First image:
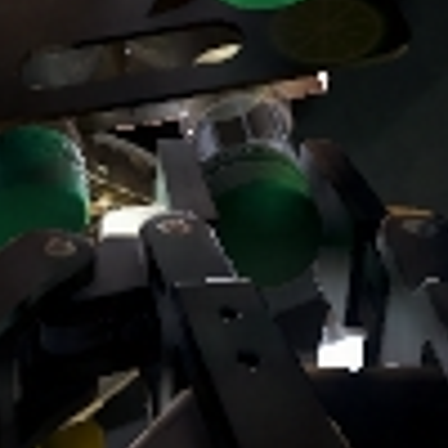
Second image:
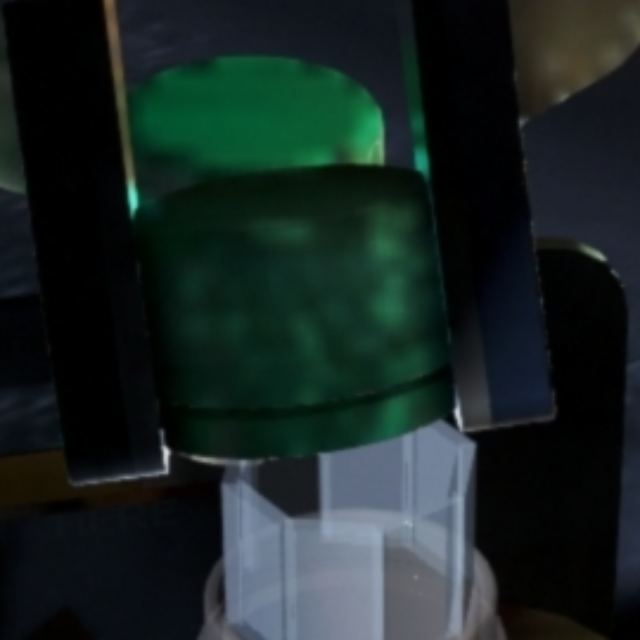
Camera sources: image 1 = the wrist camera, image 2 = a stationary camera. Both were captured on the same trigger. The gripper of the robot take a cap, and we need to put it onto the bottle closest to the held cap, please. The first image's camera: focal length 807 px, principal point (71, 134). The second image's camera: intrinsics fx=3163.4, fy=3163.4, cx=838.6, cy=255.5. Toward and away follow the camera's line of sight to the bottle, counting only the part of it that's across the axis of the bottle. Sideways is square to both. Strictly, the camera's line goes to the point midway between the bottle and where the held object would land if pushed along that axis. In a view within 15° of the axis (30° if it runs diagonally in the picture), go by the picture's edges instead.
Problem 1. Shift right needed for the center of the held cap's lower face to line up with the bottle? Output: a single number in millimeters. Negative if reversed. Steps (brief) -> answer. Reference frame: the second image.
Leading end at (310, 411), bottle at (348, 462)
Gap along the axis ≈ 5.6 mm
Pushed straight on, it lands at (311, 470)
Its miss has a component of 37.4 px left
Scale that way ≈ 12.55 px/mm
Offset = 37.4 / 12.55 = 3.0 mm
Answer: 3.0
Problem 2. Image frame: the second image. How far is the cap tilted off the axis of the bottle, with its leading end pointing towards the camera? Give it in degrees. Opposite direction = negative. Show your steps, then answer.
If it were straight, the cap would be seen about 57° from end-on
It's seen about 74° from end-on
Its tail end leans 74 - 57 = 17° farther from the camera, so its leading end points closer to the camera
Answer: 17
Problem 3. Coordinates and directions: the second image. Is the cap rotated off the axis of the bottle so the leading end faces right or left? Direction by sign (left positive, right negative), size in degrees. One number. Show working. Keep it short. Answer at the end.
Leading end at (310, 411)
10 mm back along its center line: (294, 290)
If it were straight, that would be at (308, 303)
The difference has a component of 14.3 px left
At about 12.93 px/mm, that's 14.3 / 12.93 = 1.1 mm
Its tail end leans asin(1.1 / 10) = 6° that way, so its leading end points right
Answer: -6
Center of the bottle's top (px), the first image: (253, 173)
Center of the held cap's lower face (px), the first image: (245, 195)
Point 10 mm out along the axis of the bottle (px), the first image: (264, 207)
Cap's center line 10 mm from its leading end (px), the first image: (253, 220)
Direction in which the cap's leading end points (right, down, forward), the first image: [0.02, -0.43, 0.90]
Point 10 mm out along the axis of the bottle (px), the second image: (347, 357)
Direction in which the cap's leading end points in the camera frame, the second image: [0.08, 0.97, 0.24]
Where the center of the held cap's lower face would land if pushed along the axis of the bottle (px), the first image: (238, 176)
